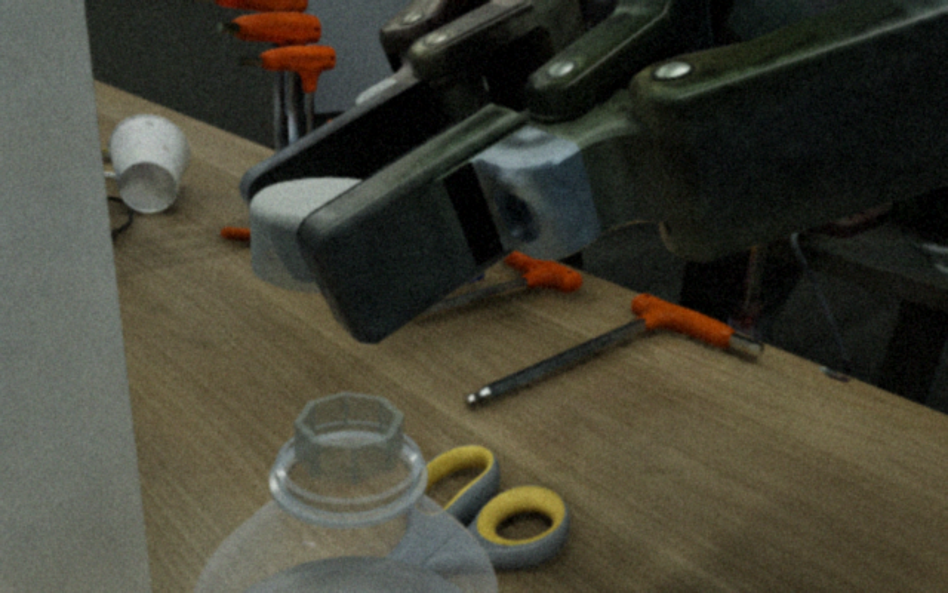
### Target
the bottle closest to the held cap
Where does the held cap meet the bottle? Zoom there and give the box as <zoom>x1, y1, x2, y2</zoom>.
<zoom>50, 120, 490, 560</zoom>
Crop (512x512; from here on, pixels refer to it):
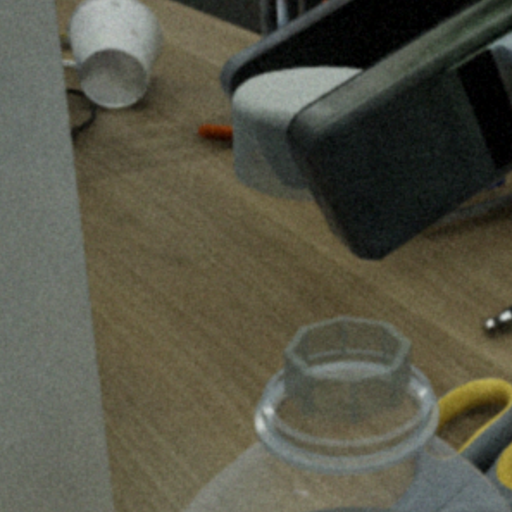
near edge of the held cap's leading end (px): (326, 202)
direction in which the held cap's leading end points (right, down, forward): [-0.06, 0.92, 0.40]
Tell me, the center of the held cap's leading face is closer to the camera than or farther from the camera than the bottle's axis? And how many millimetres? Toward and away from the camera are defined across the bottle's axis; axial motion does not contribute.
closer, 4.9 mm
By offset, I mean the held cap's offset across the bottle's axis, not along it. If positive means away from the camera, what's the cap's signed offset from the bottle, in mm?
-4.9 mm
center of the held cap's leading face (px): (327, 166)
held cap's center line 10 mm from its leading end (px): (326, 98)
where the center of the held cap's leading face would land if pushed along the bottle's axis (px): (328, 363)
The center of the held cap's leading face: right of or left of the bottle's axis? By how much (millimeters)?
left, 3.2 mm
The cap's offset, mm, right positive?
-3.2 mm
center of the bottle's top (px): (348, 346)
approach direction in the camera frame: [-0.06, 0.92, 0.38]
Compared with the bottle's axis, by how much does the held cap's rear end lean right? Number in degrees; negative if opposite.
-0.5
